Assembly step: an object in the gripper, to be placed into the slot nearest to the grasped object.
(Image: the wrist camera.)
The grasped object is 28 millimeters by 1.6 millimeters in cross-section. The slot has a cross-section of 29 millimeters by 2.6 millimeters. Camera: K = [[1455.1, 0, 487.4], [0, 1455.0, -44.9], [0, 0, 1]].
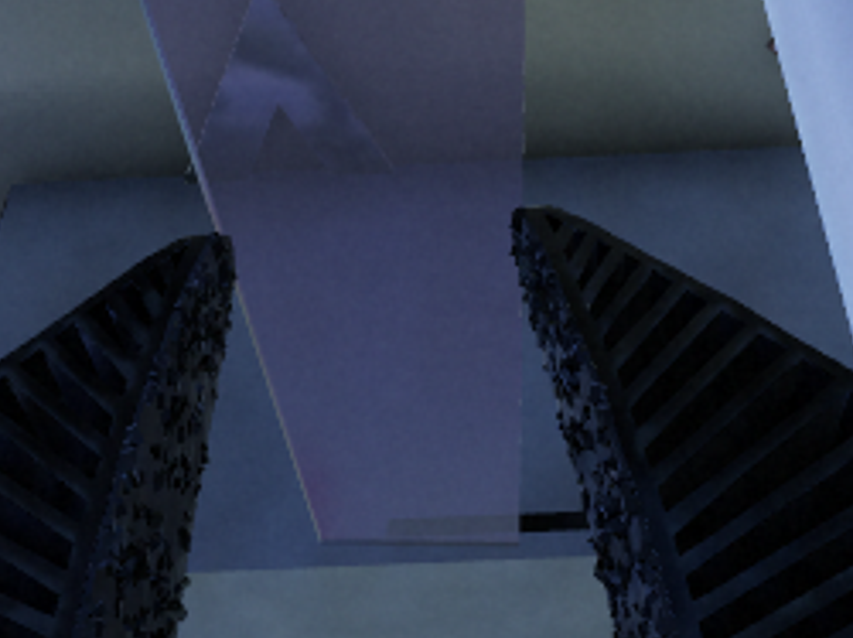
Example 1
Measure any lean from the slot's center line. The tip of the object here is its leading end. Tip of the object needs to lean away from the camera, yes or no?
No
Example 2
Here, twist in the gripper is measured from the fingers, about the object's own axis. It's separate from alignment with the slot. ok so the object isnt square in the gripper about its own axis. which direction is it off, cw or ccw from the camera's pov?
cw
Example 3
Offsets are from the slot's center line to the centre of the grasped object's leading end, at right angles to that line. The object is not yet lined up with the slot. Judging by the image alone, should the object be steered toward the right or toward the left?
Toward the right
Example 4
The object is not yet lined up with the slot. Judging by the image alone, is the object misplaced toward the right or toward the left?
Toward the left
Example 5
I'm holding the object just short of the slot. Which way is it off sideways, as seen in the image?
Left.
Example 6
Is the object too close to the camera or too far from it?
Too close
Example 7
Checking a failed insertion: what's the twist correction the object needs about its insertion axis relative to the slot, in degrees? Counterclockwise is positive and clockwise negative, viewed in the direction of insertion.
2°
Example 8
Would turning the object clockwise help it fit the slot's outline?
No.
